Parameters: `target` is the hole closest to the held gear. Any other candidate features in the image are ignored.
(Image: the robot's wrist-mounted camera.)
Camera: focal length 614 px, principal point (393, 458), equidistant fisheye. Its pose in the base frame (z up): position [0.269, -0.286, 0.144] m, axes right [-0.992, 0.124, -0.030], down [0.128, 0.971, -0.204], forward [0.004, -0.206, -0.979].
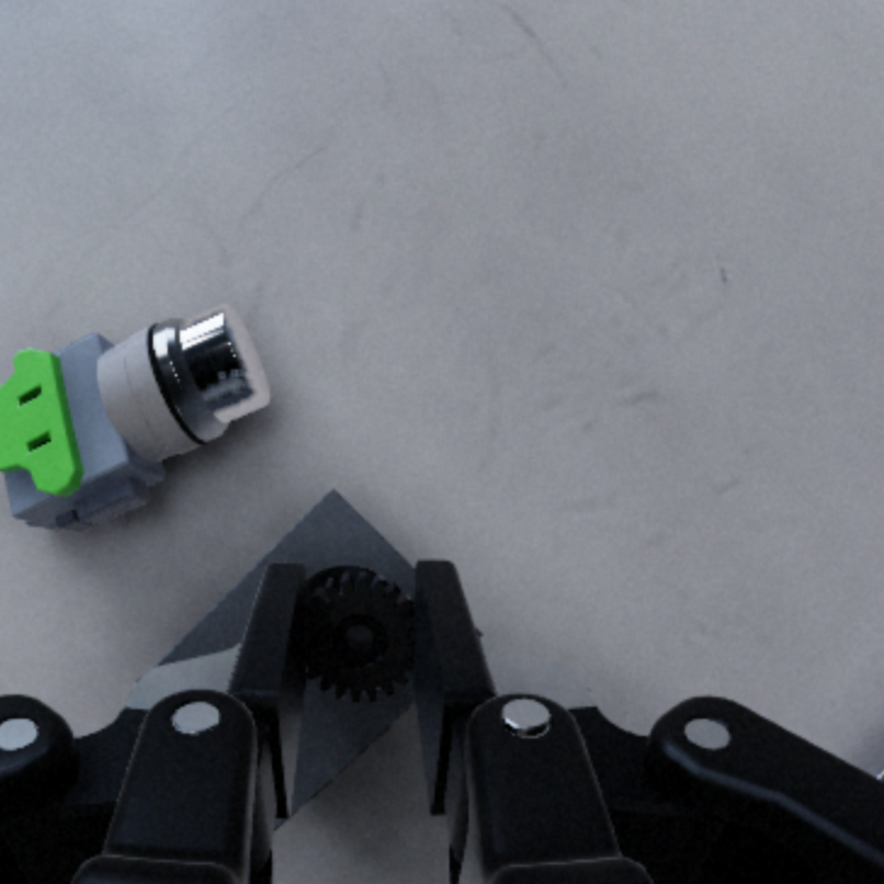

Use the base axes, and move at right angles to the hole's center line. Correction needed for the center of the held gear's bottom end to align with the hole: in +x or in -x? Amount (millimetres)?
+x, 2.9 mm
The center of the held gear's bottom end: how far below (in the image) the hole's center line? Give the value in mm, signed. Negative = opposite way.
0.4
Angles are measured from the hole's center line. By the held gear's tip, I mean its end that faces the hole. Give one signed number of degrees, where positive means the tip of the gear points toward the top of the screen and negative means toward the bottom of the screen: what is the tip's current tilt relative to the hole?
5.6
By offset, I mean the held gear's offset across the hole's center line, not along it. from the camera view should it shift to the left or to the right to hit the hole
to the left
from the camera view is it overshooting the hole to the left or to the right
to the right
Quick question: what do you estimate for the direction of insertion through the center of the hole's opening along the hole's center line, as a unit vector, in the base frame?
[0.00, 0.00, -1.00]
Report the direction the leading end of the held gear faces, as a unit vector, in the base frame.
[0.07, -0.11, -0.99]
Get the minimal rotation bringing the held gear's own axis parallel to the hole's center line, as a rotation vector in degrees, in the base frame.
[6, 4, 0]
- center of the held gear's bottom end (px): (359, 629)
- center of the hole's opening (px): (346, 625)
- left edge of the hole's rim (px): (287, 623)
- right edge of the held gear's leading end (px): (418, 628)
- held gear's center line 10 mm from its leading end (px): (359, 639)
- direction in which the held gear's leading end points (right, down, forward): [-0.05, 0.11, 0.99]
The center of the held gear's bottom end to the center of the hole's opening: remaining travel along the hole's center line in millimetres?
Can't tell exactly when looking along the axis: roughly 0 to 7 mm. A look from the side would help.
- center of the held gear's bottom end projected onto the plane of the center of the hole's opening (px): (361, 627)
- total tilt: 7.4 degrees
